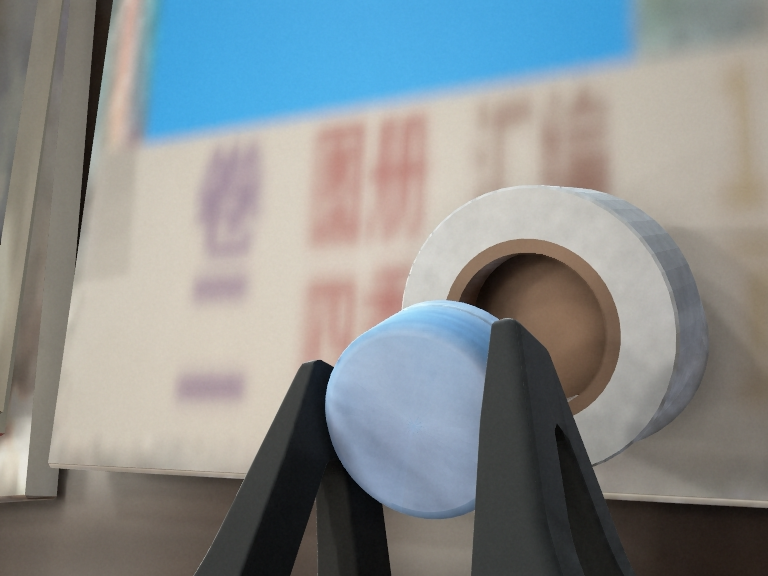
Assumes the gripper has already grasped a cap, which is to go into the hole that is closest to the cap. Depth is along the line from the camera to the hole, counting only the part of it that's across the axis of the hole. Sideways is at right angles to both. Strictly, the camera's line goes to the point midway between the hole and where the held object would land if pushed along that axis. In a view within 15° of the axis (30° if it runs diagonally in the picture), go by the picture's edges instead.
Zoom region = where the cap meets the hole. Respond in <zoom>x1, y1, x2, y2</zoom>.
<zoom>270, 126, 720, 576</zoom>
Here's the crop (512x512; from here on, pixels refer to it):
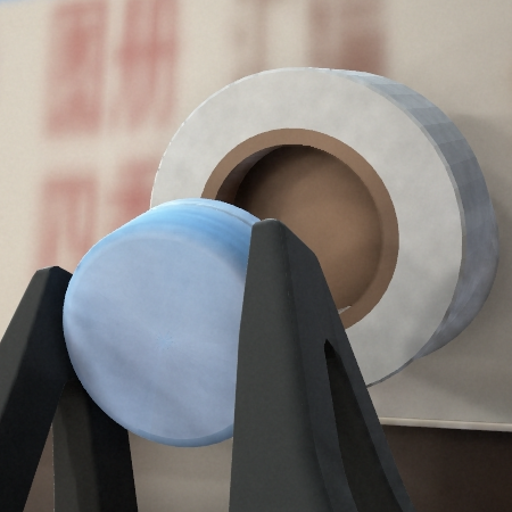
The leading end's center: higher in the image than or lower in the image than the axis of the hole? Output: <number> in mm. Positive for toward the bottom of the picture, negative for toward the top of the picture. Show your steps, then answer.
Leading end at (204, 301), hole at (291, 234)
Gap along the axis ≈ 34.1 mm
Pushed straight in, it lands at (289, 262)
Its miss has a component of 25.7 px toward the bottom of the picture
Scale that way ≈ 5.77 px/mm
Offset = 25.7 / 5.77 = 4.5 mm
=> +4.5
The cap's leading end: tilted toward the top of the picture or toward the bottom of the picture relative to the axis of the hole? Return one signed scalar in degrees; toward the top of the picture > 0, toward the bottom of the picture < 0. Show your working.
Leading end at (204, 301)
10 mm back along its center line: (179, 325)
If it were straight, that would be at (171, 316)
The difference has a component of 11.2 px toward the bottom of the picture
At about 7.6 px/mm, that's 11.2 / 7.6 = 1.5 mm
Its back end leans asin(1.5 / 10) = 9° that way, so its leading end points toward the top of the picture
=> +9
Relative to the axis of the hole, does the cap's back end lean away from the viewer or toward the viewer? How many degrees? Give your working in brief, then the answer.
Leading end at (204, 301)
10 mm back along its center line: (179, 325)
If it were straight, that would be at (171, 316)
The difference has a component of 3.2 px toward the viewer
At about 6.44 px/mm, that's 3.2 / 6.44 = 0.5 mm
Its back end leans asin(0.5 / 10) = 3° that way, so its leading end points away from the viewer
=> toward, 3 degrees
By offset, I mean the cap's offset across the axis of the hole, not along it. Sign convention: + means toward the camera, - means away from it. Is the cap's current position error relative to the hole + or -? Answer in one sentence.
The error is -.
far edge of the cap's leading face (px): (120, 336)
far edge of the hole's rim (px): (217, 265)
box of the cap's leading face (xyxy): [108, 196, 310, 402]
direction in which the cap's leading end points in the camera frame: [0.41, -0.20, 0.89]
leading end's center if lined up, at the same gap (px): (206, 266)
